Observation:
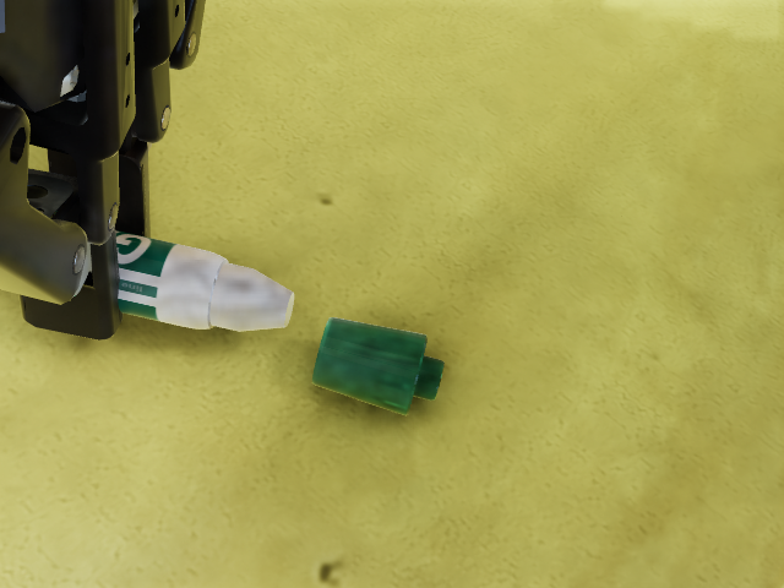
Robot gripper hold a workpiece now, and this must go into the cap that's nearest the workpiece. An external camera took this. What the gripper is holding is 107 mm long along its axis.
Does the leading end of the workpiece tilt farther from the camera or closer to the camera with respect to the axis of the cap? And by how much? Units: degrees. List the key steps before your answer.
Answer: Leading end at [289, 309]
30 mm back along its center line: [160, 280]
If it were straight, that would be at [159, 276]
The difference has a component of 1.5 px farther from the camera
At about 0.95 px/mm, that's 1.5 / 0.95 = 1.6 mm
Its rear end leans asin(1.6 / 30) = 3° that way, so its leading end points closer to the camera
=> Closer, 3°

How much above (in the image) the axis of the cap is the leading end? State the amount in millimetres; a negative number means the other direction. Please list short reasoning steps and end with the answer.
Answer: Leading end at [289, 309], cap at [321, 350]
Gap along the axis ≈ 8.5 mm
Pushed straight in, it lands at [326, 319]
Its miss has a component of 31.2 px up in the image
Scale that way ≈ 4.44 px/mm
Offset = 31.2 / 4.44 = 7.0 mm
=> 7.0

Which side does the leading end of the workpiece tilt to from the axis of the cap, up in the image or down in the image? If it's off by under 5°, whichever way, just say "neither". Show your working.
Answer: Leading end at [289, 309]
30 mm back along its center line: [160, 280]
If it were straight, that would be at [159, 276]
The difference has a component of 4.5 px down in the image
At about 4.47 px/mm, that's 4.5 / 4.47 = 1.0 mm
Its rear end leans asin(1.0 / 30) = 2° that way, so its leading end points up in the image
=> neither

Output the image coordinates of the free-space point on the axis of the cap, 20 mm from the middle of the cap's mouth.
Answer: [236, 328]

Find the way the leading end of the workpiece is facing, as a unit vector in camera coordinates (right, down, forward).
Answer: [0.97, 0.22, -0.08]

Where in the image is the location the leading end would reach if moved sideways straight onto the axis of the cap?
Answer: [285, 340]
